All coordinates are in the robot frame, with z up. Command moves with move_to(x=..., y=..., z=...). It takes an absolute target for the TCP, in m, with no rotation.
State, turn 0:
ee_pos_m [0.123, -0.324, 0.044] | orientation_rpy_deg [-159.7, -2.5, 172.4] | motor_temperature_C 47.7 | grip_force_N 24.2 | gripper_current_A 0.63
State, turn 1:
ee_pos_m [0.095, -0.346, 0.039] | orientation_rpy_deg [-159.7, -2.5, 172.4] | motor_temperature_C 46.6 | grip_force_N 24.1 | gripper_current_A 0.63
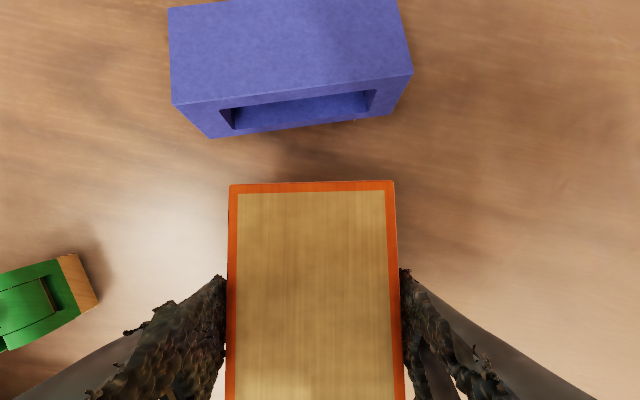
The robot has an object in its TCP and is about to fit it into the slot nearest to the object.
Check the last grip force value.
24.1 N
